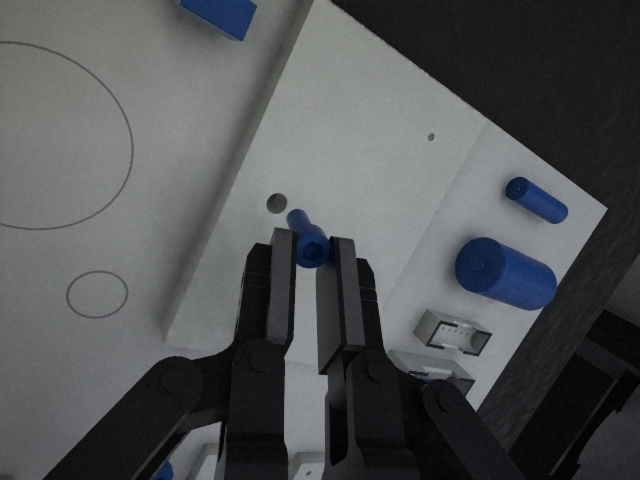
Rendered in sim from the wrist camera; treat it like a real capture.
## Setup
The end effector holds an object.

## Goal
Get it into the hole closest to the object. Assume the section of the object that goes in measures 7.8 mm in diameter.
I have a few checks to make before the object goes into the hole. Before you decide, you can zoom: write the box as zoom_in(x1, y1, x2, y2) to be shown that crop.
zoom_in(210, 120, 350, 260)
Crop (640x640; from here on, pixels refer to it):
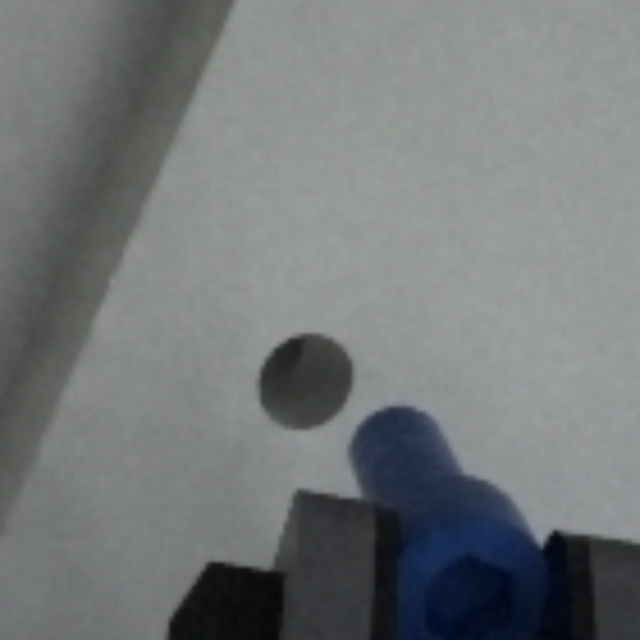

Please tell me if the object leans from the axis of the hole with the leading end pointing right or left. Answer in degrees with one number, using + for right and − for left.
12

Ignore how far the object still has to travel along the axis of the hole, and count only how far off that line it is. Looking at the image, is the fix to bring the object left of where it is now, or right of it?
The fix is to bring it right.

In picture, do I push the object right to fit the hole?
Yes

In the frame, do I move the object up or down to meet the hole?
down

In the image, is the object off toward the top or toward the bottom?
Top

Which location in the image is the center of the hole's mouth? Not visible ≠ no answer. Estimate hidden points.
[306, 382]

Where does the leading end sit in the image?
[396, 449]

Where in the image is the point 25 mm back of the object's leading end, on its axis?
[461, 590]

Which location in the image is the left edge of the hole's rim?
[259, 390]

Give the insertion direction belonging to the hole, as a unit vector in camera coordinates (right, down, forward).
[-0.43, -0.40, 0.81]

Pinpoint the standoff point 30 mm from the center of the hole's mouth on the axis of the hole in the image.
[441, 512]

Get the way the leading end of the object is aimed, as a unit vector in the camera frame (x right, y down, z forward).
[-0.23, -0.43, 0.87]

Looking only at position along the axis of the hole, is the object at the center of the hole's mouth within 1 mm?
No

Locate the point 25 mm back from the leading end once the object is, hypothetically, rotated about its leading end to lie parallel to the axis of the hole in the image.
[534, 579]

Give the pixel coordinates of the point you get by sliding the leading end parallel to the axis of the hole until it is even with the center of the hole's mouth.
[298, 357]

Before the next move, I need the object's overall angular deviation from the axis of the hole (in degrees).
12°
